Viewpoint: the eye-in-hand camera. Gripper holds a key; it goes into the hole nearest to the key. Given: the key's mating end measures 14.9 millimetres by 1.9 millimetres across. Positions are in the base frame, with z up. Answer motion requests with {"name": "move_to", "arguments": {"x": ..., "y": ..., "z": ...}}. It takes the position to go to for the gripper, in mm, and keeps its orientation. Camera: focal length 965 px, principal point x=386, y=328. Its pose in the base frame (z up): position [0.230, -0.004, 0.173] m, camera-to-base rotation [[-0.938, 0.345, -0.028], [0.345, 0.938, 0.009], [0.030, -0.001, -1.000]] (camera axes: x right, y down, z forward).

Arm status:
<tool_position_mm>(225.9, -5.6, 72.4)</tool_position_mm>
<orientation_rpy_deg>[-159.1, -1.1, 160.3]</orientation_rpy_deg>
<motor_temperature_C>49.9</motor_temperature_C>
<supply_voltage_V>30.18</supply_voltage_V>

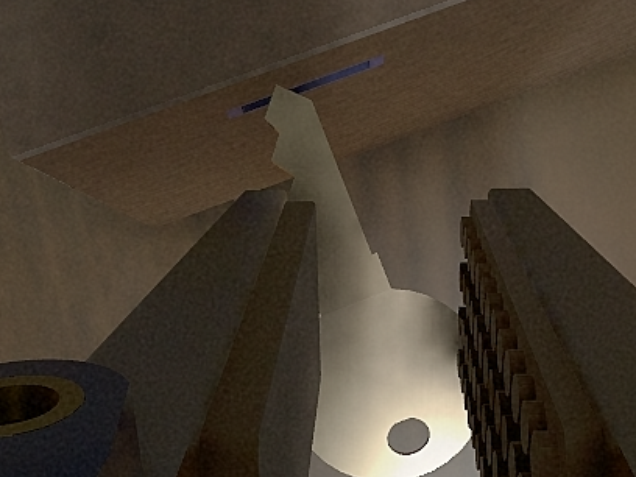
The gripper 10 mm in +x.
{"name": "move_to", "arguments": {"x": 235.9, "y": -5.6, "z": 72.4}}
